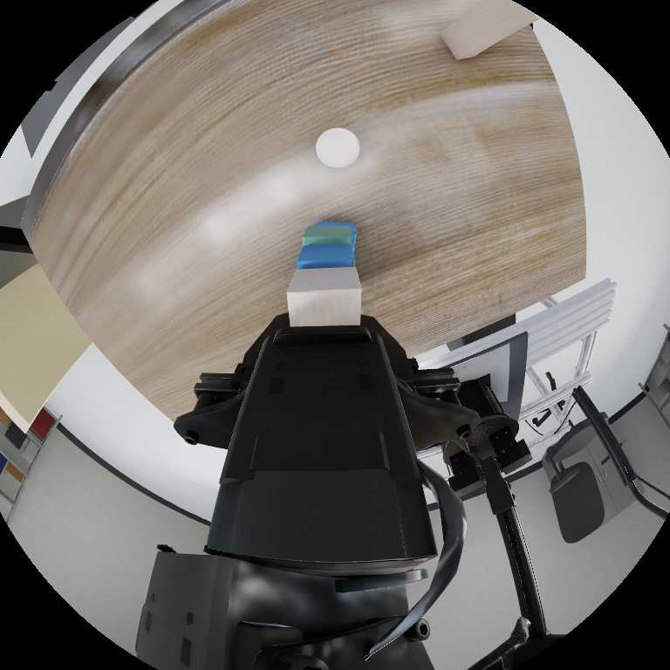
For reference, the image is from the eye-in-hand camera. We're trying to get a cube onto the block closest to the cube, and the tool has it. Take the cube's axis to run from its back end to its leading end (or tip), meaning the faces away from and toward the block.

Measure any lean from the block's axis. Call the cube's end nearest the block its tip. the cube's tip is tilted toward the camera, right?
no

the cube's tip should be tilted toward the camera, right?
yes

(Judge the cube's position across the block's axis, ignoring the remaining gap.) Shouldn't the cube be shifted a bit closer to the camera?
Yes

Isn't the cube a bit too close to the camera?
No

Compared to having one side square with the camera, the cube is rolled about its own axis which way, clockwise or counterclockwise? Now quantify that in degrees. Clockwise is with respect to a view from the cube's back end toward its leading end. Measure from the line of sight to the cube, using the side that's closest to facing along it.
counterclockwise, 3°
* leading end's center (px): x=327, y=321
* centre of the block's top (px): x=327, y=313
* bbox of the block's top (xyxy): [295, 258, 355, 357]
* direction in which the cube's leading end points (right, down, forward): [-0.01, -0.53, 0.85]
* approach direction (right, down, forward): [-0.01, -0.58, 0.82]
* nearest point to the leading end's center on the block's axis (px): x=327, y=317
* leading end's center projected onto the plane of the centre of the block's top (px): x=327, y=316
